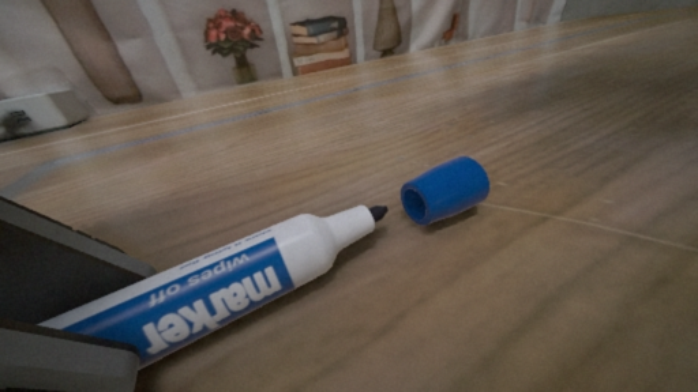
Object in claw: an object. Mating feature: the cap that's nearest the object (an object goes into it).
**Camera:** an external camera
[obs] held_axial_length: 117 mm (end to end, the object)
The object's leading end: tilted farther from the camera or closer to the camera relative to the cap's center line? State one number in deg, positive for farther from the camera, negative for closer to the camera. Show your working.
If it were straight, the object would be seen about 64° from end-on
It's seen about 64° from end-on
Its tail end leans 64 - 64 = 0°
=> 0
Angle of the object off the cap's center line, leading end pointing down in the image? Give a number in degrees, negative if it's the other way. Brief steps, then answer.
Leading end at (389, 207)
50 mm back along its center line: (232, 281)
If it were straight, that would be at (231, 277)
The difference has a component of 4.3 px down in the image
At about 3.84 px/mm, that's 4.3 / 3.84 = 1.1 mm
Its tail end leans asin(1.1 / 50) = 1° that way, so its leading end points up in the image
=> -1
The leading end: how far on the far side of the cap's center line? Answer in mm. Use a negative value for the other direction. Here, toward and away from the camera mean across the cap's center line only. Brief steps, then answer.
Leading end at (389, 207), cap at (414, 204)
Gap along the axis ≈ 7.5 mm
Pushed straight in, it lands at (408, 199)
Its miss has a component of 3.3 px farther from the camera
Scale that way ≈ 1.57 px/mm
Offset = 3.3 / 1.57 = 2.1 mm
=> 2.1
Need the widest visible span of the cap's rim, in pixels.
33
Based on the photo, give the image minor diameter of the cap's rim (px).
17
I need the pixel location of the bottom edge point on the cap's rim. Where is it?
(421, 219)
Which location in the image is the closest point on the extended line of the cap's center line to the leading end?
(395, 212)
